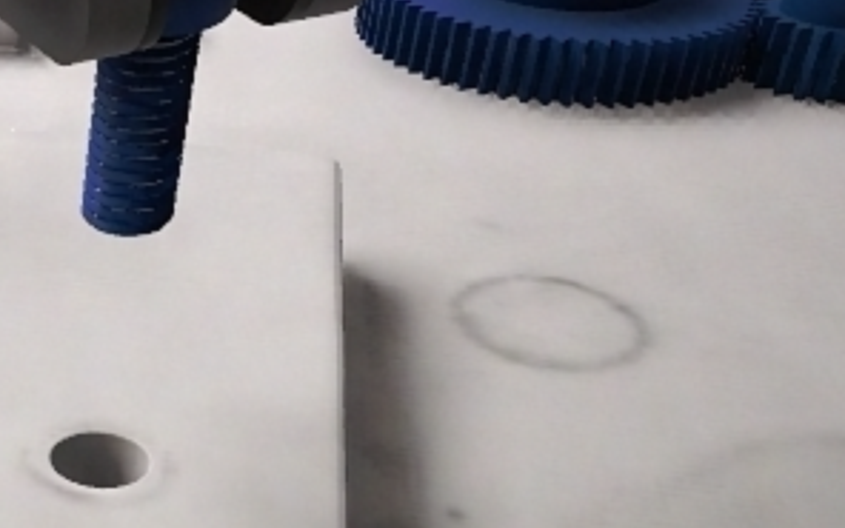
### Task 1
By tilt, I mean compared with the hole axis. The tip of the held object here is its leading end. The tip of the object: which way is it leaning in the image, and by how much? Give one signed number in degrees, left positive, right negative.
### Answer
2°

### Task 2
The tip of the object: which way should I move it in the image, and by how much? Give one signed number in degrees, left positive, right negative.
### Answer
-2°

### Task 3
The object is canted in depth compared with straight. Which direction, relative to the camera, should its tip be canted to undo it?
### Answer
Toward the camera

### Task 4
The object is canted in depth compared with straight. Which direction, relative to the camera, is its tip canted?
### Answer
Away from the camera

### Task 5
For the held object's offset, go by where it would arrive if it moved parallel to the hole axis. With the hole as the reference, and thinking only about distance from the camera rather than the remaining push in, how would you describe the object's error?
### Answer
Further from the camera than the target

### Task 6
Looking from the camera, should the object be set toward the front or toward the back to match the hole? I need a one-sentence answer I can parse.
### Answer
It should be set toward the front.

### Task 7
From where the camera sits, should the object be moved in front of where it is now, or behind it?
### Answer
in front
